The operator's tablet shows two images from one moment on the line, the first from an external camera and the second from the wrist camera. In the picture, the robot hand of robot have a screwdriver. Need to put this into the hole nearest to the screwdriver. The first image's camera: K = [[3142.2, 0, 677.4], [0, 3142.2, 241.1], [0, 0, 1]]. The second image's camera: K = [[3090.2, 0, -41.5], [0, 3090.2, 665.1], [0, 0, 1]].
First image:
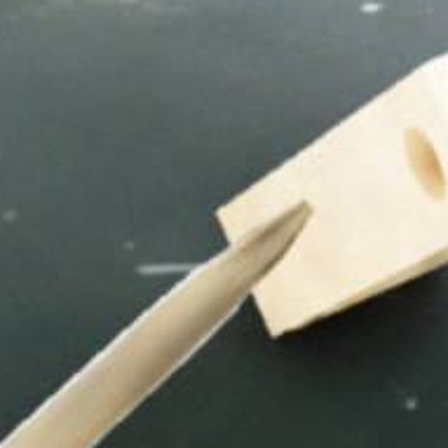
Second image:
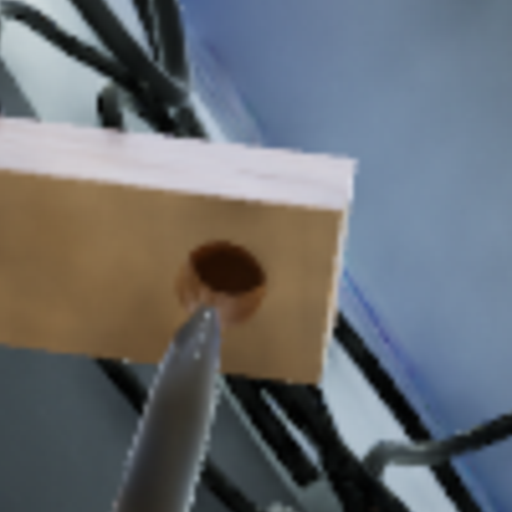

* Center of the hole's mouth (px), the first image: (424, 164)
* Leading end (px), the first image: (309, 204)
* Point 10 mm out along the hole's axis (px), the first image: (337, 201)
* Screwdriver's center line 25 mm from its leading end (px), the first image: (123, 373)
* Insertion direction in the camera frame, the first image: [0.83, -0.37, 0.41]
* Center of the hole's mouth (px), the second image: (220, 285)
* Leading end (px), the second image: (207, 309)
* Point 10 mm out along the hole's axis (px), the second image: (211, 311)
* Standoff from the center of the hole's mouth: 12.7 mm
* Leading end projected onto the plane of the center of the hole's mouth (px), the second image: (220, 277)
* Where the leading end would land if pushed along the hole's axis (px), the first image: (421, 157)

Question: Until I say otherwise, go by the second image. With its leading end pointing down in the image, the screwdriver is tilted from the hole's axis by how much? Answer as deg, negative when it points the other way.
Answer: -18

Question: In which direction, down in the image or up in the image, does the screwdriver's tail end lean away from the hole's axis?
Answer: Down

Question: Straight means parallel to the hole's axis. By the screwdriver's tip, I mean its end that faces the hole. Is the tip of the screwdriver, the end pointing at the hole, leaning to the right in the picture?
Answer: Yes

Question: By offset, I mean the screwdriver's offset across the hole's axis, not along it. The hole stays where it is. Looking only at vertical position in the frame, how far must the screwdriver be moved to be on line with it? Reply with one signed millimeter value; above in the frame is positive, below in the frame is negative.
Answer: -0.8 mm

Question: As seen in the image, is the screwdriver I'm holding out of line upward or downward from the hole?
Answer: upward
